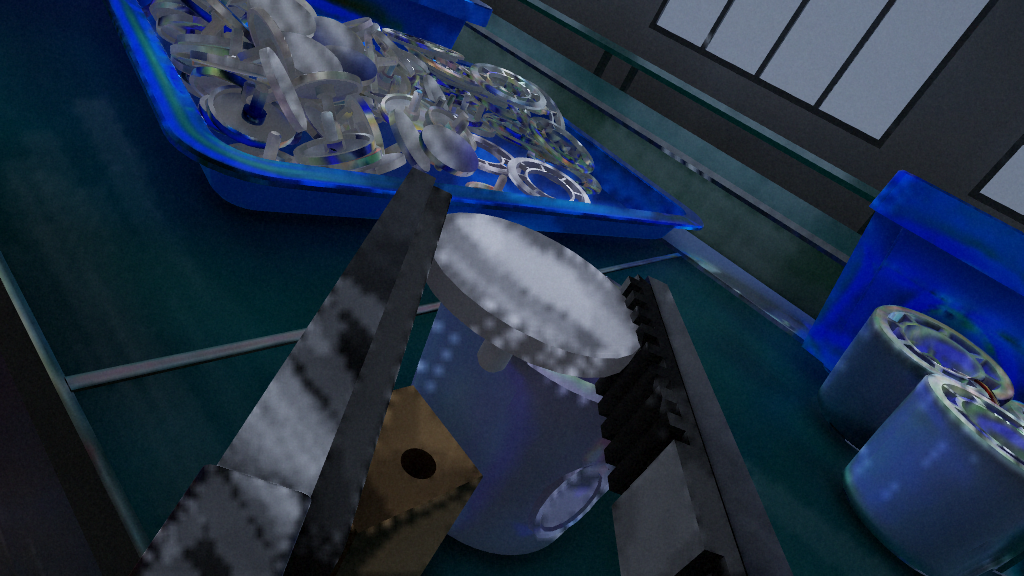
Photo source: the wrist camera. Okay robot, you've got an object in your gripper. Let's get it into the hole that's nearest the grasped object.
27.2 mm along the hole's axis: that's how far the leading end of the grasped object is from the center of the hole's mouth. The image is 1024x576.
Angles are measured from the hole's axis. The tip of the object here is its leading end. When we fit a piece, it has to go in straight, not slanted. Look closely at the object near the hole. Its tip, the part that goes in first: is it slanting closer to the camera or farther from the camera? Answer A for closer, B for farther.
A

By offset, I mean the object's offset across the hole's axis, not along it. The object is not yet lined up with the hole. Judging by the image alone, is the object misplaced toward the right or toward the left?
Toward the right

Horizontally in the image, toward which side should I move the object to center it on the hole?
The left.

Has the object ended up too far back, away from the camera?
No

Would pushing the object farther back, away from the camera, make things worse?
No

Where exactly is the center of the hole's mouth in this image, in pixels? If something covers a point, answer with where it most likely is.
(418,463)

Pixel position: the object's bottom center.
(488,365)

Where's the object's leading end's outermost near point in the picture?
(484,372)

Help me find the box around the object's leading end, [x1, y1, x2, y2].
[474, 354, 502, 375]

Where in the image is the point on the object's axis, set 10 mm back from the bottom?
(518,312)

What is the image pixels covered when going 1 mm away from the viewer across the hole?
4.4

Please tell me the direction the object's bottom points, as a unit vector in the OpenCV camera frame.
[-0.44, 0.80, 0.42]

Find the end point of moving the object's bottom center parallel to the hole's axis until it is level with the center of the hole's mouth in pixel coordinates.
(422,481)

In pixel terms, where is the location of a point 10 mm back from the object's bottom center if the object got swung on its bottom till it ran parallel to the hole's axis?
(517,313)
